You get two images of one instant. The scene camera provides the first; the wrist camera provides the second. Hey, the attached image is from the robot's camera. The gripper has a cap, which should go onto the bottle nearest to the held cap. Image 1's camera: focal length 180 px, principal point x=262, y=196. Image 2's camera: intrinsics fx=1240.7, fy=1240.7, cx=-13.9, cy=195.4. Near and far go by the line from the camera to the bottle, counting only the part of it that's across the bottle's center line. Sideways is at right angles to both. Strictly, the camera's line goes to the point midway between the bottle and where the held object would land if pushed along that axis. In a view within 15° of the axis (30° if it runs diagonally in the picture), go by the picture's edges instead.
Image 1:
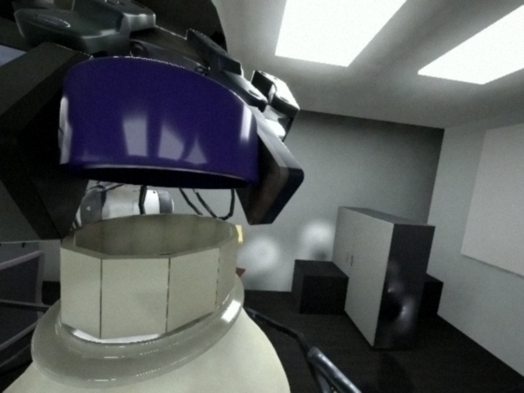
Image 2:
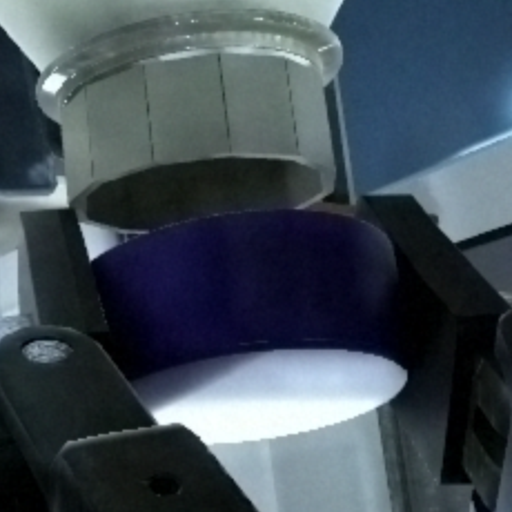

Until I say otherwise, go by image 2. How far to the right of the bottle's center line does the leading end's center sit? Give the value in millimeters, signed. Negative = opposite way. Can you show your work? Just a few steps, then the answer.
Leading end at x=228, y=274, bottle at x=201, y=198
Gap along the axis ≈ 10.8 mm
Pushed straight on, it lands at x=218, y=194
Its miss has a component of 17.0 px to the right
Scale that way ≈ 7.73 px/mm
Offset = 17.0 / 7.73 = 2.2 mm
Answer: 2.2
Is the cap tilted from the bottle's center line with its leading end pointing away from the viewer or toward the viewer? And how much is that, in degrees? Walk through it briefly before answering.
Leading end at x=228, y=274
10 mm back along its center line: x=239, y=348
If it were straight, that would be at x=237, y=351
The difference has a component of 2.0 px toward the viewer
At about 1.31 px/mm, that's 2.0 / 1.31 = 1.5 mm
Its tail end leans asin(1.5 / 10) = 9° that way, so its leading end points away from the viewer
Answer: away, 9 degrees
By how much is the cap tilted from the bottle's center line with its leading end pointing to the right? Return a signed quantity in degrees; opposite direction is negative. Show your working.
Leading end at x=228, y=274
10 mm back along its center line: x=239, y=348
If it were straight, that would be at x=237, y=351
The difference has a component of 1.9 px to the right
At about 8.11 px/mm, that's 1.9 / 8.11 = 0.2 mm
Its tail end leans asin(0.2 / 10) = 1° that way, so its leading end points to the left
Answer: -1
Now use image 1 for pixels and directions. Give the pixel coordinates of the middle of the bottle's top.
x=167, y=227
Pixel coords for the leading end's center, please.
x=178, y=183
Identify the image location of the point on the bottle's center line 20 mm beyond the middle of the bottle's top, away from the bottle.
x=171, y=144
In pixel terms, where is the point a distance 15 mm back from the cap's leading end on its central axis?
x=179, y=125
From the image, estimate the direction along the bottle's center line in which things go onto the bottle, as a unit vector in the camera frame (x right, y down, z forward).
[-0.10, 0.99, 0.09]
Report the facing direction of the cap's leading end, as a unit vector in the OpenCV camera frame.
[-0.01, 1.00, -0.04]
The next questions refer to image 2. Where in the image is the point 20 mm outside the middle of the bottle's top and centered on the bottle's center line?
x=219, y=348
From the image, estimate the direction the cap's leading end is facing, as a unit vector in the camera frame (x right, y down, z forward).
[-0.05, -0.89, 0.44]
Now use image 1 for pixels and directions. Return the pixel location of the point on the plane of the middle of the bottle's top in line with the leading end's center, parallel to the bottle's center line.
x=175, y=225
